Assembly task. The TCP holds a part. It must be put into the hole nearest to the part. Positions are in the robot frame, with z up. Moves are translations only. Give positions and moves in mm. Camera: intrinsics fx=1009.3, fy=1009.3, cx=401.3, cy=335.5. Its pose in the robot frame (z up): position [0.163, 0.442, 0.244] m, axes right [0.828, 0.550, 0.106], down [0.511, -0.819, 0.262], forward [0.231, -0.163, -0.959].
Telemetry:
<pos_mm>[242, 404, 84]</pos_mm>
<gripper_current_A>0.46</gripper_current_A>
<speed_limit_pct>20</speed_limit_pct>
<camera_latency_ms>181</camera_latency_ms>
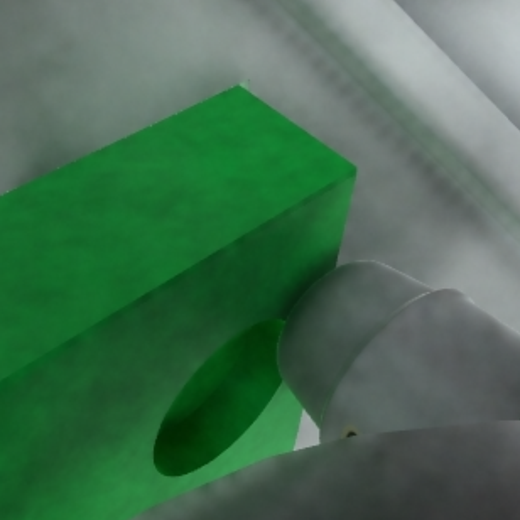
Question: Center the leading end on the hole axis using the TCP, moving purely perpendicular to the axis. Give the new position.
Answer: [237, 382, 92]
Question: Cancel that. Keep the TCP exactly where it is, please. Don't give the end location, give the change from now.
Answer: [0, 0, 0]
